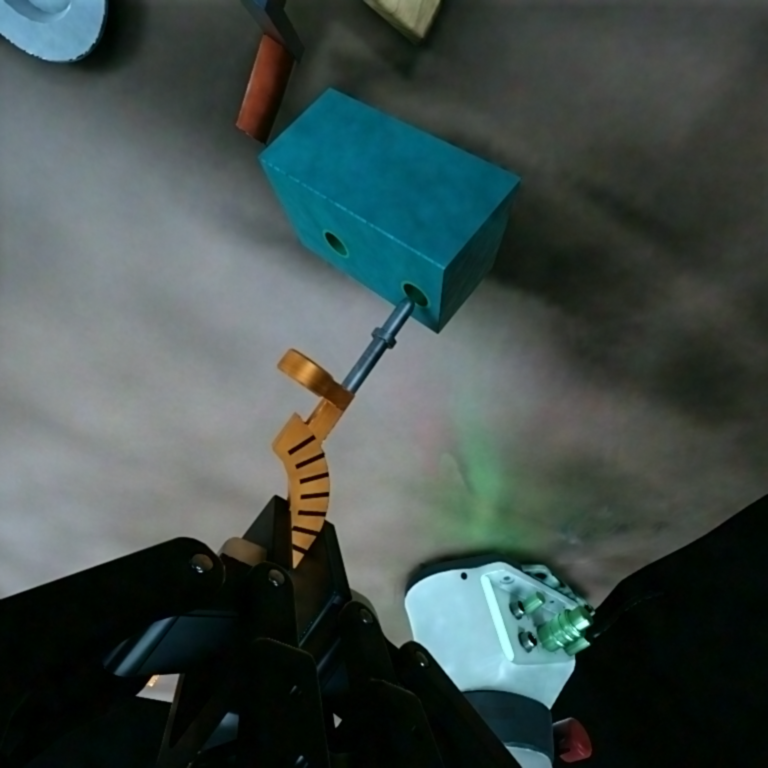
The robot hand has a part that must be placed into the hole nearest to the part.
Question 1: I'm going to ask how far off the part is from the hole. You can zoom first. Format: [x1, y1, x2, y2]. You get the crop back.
[360, 250, 460, 350]
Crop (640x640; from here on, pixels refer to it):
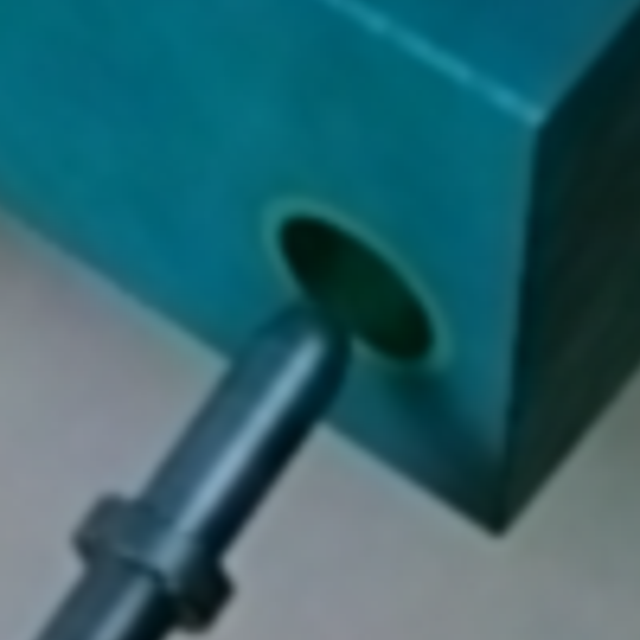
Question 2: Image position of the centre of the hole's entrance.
[355, 289]
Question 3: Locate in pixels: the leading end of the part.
[322, 325]
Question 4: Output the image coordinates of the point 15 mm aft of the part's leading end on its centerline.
[197, 502]
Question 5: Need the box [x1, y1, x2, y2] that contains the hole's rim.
[278, 214, 433, 360]
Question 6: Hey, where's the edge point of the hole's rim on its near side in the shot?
[382, 256]
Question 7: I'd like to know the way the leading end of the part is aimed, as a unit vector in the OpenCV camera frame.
[0.56, -0.81, 0.14]
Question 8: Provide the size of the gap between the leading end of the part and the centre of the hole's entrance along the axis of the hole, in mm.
3.4 mm
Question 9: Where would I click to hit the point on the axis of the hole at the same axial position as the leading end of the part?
[323, 325]
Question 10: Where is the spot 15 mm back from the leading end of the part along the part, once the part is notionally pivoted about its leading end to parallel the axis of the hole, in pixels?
[182, 490]
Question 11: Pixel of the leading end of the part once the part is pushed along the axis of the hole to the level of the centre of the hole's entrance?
[354, 288]
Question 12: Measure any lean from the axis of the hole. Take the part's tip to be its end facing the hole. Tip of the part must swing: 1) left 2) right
2
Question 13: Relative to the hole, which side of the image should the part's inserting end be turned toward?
Right
